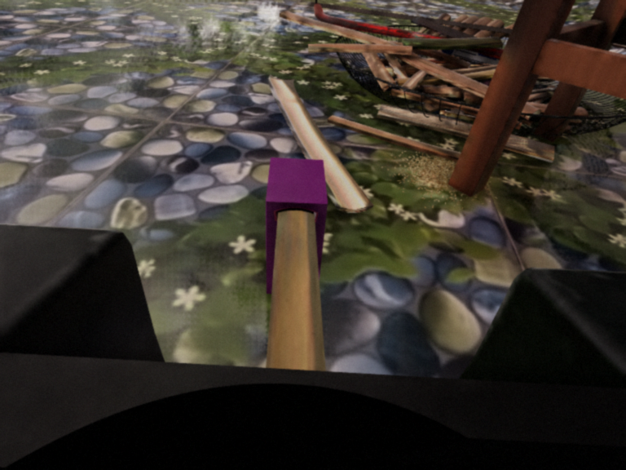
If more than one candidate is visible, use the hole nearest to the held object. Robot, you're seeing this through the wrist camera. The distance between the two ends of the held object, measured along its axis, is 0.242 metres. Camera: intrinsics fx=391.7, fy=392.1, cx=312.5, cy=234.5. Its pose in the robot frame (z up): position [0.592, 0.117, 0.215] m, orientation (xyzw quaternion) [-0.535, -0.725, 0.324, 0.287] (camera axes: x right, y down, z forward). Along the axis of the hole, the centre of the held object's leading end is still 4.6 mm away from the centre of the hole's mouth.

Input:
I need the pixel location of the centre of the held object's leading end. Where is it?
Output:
(296, 215)

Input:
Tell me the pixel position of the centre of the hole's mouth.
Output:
(295, 214)

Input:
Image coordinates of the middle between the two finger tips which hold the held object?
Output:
(298, 381)

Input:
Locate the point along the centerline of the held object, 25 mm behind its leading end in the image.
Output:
(296, 238)

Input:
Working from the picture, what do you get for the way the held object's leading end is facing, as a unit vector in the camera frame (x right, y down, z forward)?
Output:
[-0.03, -0.56, 0.83]

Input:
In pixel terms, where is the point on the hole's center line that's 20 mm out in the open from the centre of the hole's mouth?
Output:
(295, 234)

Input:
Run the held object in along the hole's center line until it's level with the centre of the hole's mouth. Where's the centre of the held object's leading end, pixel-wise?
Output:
(296, 210)

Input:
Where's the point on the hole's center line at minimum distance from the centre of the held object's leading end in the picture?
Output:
(295, 218)

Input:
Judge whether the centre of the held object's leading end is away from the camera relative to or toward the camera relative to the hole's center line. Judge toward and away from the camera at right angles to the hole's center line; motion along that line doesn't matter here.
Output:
Toward

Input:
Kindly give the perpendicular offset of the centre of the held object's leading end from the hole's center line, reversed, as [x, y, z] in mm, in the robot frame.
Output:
[0.0, -0.1, -2.8]

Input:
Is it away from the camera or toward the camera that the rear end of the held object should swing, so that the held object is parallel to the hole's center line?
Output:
Away

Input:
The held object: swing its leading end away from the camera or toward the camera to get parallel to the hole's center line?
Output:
Toward

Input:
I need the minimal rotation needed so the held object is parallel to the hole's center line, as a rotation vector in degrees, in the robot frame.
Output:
[-1, 5, 0]

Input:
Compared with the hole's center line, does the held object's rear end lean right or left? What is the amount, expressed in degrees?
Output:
0°
